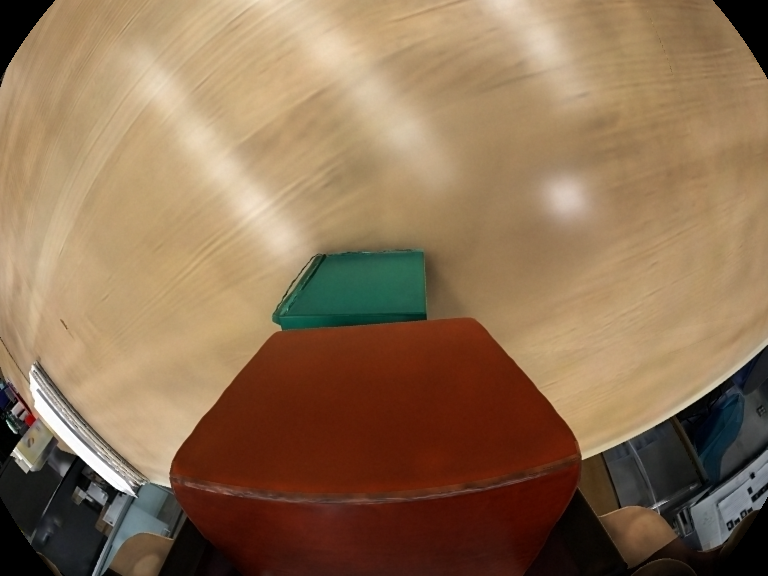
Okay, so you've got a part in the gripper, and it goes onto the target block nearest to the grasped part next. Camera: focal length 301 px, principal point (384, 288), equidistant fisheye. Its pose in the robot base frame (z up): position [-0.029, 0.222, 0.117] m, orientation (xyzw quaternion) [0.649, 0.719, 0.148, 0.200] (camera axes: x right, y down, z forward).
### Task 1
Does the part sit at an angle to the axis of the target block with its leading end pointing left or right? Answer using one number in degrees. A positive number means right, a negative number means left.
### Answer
-4

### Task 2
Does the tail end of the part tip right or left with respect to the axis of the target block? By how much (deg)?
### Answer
right, 4°

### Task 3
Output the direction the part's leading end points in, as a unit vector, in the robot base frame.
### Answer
[0.26, -0.10, -0.96]

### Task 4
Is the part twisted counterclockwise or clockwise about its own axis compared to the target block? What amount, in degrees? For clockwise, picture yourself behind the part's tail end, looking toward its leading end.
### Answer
clockwise, 1°

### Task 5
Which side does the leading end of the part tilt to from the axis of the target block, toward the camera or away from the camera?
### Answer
away

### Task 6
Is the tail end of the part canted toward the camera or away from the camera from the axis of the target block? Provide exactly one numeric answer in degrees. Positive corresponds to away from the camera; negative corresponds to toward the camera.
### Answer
-16

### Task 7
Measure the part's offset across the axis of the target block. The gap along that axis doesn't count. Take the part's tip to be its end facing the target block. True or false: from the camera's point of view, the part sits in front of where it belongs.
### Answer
True

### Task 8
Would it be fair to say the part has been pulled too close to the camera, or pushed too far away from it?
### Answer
pulled

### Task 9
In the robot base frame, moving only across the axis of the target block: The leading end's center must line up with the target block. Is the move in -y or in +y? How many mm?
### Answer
-y, 9.3 mm

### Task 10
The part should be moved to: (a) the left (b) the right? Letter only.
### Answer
a
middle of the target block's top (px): (355, 372)
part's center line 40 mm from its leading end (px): (384, 533)
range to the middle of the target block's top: 9.7 cm
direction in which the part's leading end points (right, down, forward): [-0.02, -0.24, 0.97]
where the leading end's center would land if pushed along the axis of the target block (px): (385, 370)
